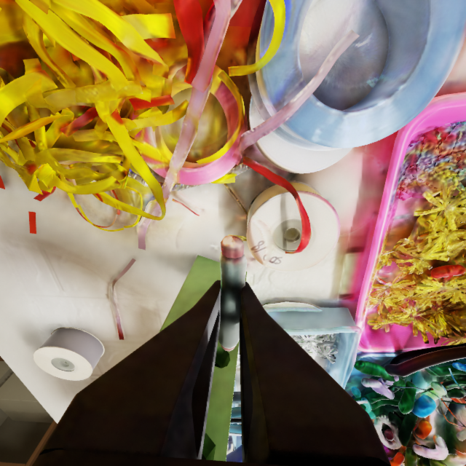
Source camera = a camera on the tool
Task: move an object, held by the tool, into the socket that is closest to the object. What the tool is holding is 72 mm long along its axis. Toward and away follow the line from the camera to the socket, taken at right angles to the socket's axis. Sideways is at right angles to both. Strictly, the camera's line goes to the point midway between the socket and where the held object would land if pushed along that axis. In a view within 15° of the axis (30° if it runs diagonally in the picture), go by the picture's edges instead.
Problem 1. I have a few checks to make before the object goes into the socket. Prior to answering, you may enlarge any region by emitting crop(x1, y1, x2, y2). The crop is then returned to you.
crop(180, 300, 280, 400)
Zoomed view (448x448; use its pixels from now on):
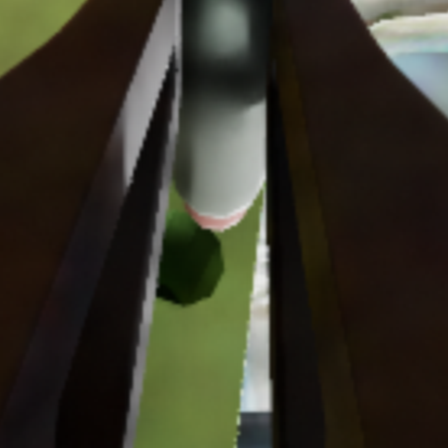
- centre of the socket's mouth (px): [180, 256]
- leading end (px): [216, 211]
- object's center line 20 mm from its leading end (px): [221, 101]
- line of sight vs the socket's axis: 33 degrees
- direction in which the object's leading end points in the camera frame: [-0.04, 0.89, 0.45]
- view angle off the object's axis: 35 degrees
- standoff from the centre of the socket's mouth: 11 mm
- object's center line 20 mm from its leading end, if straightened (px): [265, 113]
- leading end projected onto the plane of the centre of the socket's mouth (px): [192, 257]
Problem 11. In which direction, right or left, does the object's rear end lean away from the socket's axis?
left
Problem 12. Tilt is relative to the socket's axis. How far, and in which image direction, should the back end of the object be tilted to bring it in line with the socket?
15° to the right
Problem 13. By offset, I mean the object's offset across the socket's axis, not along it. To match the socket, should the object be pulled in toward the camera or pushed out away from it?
Pulled in
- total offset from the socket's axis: 2 mm
